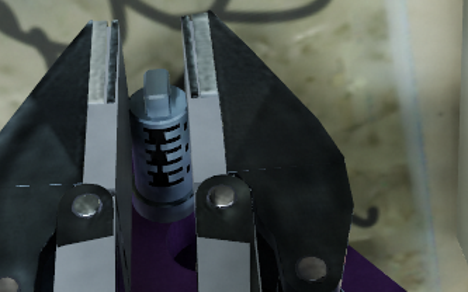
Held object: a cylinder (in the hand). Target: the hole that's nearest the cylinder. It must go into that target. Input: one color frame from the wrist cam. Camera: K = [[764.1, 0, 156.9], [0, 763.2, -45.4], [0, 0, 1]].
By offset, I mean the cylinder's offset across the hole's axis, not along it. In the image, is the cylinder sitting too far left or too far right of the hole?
Left

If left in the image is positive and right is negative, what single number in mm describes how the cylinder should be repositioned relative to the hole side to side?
-7.6 mm

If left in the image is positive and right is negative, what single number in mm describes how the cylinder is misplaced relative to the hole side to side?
+7.6 mm

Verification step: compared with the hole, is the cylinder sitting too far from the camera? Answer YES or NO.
YES

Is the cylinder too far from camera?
Yes

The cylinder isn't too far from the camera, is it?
Yes, it is.
